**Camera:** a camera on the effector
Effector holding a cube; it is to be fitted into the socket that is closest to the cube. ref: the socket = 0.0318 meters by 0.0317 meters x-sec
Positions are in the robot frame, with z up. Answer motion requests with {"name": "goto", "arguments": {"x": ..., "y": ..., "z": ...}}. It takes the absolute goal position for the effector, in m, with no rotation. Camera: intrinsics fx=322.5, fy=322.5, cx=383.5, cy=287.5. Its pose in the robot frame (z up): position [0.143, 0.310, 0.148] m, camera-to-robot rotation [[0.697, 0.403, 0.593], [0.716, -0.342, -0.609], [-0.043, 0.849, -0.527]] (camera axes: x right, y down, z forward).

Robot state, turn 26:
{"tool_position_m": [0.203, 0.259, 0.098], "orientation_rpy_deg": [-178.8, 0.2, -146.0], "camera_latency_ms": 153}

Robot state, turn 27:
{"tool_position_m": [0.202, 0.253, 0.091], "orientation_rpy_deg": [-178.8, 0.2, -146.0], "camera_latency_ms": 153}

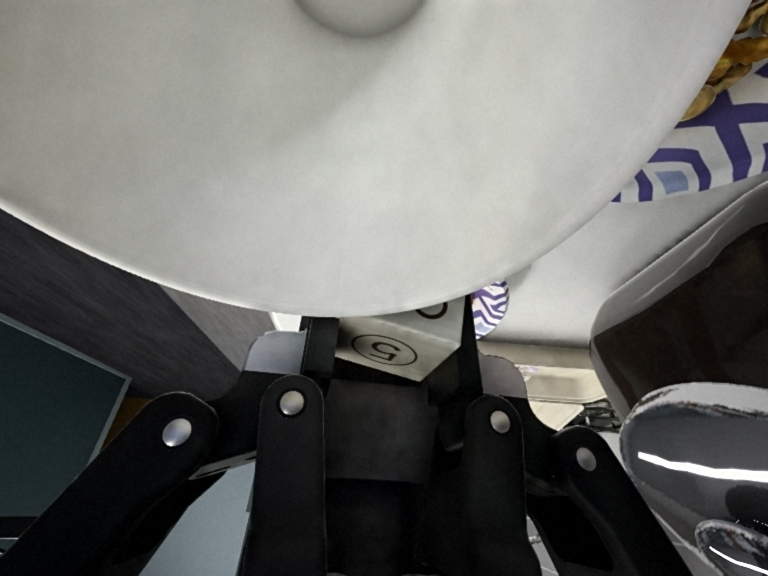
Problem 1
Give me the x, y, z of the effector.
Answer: [0.202, 0.253, 0.091]
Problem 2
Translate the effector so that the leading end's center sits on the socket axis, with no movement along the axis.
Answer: {"name": "goto", "arguments": {"x": 0.202, "y": 0.253, "z": 0.091}}
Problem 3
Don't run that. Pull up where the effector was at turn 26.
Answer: [0.203, 0.259, 0.098]
